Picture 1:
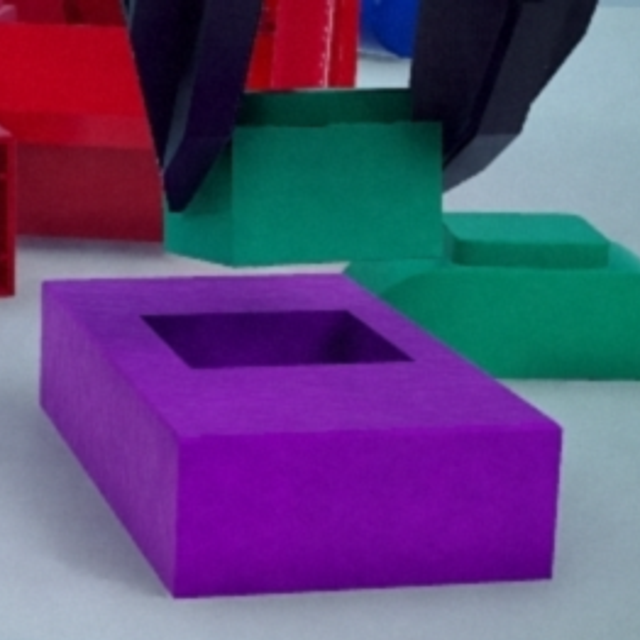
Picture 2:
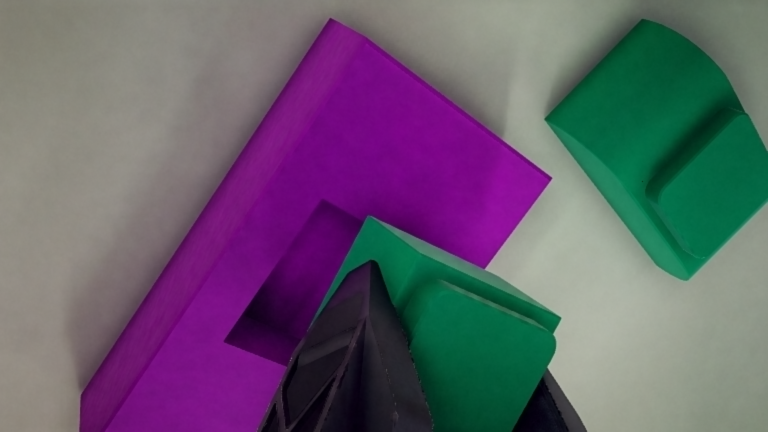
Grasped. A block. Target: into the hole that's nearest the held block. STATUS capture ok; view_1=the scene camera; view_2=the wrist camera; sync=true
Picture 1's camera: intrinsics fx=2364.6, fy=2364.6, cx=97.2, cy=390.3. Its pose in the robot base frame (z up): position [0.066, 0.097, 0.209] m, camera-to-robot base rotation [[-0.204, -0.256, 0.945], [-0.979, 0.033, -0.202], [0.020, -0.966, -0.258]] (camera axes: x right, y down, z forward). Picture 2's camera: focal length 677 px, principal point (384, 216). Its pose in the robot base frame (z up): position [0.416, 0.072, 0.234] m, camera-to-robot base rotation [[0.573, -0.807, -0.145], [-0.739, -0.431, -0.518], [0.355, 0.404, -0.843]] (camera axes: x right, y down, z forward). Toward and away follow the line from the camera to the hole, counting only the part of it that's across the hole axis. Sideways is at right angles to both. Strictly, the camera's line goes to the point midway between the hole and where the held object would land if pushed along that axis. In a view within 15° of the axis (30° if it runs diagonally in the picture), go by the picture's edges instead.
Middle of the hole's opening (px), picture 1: (272, 337)
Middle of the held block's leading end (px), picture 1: (299, 254)
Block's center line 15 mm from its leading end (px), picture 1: (297, 149)
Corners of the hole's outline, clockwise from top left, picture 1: (138, 315), (346, 309), (416, 361), (190, 369)
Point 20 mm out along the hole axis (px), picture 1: (278, 198)
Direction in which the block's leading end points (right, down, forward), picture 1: [0.03, 0.99, 0.14]
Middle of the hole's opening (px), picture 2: (341, 304)
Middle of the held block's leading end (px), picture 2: (396, 323)
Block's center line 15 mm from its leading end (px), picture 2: (437, 364)
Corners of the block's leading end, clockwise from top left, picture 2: (367, 214), (498, 276), (421, 418), (282, 376)
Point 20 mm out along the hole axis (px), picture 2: (378, 367)
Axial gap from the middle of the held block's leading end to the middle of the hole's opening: 10.9 mm
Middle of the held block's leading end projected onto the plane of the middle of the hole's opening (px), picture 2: (375, 293)
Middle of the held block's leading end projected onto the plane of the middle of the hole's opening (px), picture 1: (296, 328)
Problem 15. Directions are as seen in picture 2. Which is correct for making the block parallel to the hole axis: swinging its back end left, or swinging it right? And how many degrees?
6.1° left
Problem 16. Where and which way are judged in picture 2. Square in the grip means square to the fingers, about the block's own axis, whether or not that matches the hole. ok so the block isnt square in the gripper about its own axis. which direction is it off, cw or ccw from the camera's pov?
ccw
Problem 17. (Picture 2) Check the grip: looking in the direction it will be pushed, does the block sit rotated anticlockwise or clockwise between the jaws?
It sits rotated anticlockwise between the jaws.
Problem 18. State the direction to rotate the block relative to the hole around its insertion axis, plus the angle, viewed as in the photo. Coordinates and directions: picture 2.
clockwise, 4.3°
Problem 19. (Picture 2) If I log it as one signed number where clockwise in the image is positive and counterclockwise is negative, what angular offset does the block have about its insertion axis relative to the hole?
-4.3°
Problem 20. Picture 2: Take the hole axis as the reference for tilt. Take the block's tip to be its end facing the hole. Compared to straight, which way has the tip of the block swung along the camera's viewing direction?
Away from the camera
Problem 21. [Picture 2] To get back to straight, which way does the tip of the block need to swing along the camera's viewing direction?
Toward the camera
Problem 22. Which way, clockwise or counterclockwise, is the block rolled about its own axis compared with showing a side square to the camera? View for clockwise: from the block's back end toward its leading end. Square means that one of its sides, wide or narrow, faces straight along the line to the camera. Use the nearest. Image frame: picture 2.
Counterclockwise
